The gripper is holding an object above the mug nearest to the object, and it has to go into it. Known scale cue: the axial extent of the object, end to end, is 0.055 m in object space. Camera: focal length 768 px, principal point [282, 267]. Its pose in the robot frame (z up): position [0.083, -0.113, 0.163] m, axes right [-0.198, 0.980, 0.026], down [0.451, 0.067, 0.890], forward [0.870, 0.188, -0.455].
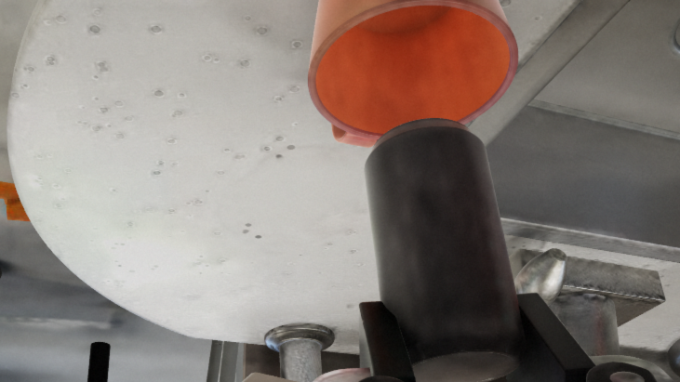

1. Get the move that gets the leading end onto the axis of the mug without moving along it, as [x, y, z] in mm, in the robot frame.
[15.4, 6.9, 0.0]
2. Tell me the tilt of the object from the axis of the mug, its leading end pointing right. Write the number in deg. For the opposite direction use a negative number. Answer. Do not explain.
-2
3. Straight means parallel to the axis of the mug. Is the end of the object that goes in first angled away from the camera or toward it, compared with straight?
toward
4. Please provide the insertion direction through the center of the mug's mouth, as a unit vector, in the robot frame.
[0.00, 0.00, -1.00]
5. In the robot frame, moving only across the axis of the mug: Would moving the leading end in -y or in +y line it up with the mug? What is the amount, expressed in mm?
6.9 mm +y
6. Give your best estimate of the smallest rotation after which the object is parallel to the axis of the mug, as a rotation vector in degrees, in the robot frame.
[2, -1, 0]
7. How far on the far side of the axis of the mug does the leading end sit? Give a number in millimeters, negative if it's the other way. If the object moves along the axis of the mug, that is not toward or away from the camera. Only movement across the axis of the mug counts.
-16.9
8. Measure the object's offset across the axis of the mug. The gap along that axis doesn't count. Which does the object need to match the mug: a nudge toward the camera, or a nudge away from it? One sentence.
It needs a nudge away from the camera.
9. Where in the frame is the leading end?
[421, 148]
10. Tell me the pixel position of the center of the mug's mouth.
[411, 79]
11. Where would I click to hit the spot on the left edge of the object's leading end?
[369, 158]
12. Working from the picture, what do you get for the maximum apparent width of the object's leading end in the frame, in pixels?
108
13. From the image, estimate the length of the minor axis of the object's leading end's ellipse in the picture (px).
59
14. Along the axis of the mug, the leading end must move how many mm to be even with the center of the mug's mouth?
35.2 mm
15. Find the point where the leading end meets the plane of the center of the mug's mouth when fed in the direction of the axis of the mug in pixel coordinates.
[406, 36]
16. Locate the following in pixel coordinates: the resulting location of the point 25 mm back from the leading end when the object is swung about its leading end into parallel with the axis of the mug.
[434, 241]
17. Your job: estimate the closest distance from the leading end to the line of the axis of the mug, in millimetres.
16.9
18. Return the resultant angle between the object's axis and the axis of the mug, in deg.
2
